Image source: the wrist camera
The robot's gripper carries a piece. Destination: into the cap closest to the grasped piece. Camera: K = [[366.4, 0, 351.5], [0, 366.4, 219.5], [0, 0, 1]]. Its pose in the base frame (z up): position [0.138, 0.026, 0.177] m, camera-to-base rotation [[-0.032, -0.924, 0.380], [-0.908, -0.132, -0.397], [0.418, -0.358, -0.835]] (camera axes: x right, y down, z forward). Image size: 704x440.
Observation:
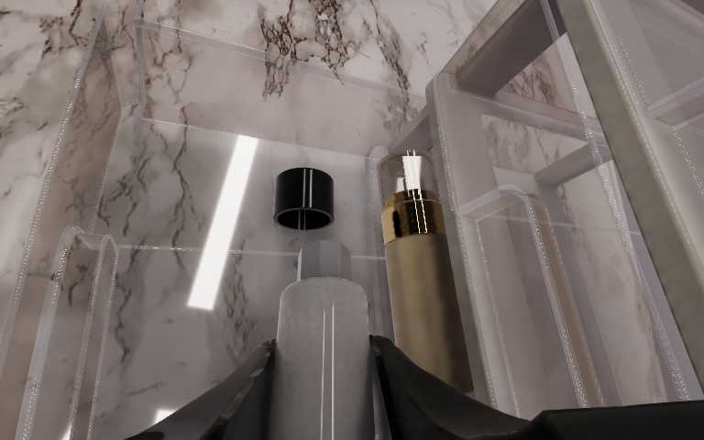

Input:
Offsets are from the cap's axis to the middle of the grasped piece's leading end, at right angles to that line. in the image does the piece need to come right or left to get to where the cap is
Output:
left
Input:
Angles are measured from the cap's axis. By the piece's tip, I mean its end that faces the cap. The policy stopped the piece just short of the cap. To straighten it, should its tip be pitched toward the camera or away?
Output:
Its tip should be pitched toward the camera.
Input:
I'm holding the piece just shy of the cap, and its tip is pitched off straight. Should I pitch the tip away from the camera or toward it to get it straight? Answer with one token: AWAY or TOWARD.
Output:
TOWARD
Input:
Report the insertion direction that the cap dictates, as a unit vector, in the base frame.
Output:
[1.00, 0.00, 0.00]
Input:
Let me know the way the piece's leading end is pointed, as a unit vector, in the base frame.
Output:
[0.97, -0.10, -0.23]
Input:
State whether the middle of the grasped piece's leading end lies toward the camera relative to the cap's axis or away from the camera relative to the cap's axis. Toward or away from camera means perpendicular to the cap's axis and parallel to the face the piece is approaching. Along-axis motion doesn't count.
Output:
toward
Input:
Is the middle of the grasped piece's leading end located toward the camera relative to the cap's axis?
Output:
yes
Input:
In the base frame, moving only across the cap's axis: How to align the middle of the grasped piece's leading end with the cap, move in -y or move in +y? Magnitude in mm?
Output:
+y, 7 mm
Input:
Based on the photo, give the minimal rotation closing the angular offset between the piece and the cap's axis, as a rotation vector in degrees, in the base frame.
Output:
[0, -14, 6]
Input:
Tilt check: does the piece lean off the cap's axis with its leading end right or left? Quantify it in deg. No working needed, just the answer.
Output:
right, 1.2°
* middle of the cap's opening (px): [304, 220]
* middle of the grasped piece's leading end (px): [324, 253]
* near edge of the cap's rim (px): [303, 209]
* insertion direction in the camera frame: [-0.03, -0.93, 0.38]
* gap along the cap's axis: 17 mm
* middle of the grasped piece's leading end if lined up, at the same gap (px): [303, 256]
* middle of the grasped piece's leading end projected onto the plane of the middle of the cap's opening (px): [324, 216]
